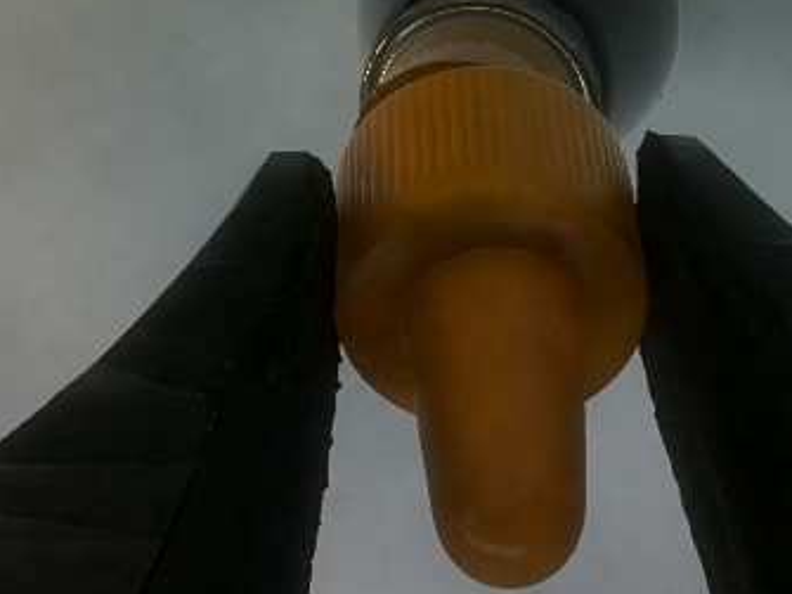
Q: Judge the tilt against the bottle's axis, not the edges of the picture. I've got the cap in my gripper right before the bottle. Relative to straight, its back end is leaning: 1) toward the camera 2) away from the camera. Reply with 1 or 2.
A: 2
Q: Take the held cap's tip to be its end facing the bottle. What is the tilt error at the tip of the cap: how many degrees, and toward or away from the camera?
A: 9° toward the camera
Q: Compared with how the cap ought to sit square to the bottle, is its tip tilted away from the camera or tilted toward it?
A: Toward it
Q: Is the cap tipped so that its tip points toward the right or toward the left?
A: Its tip points toward the left.
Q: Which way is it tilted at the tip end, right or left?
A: left
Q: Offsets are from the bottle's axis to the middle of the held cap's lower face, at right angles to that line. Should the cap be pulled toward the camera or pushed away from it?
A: pushed
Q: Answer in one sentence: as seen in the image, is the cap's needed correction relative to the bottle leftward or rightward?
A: Its needed correction is leftward.
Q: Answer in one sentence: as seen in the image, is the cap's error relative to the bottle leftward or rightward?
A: Its error is rightward.
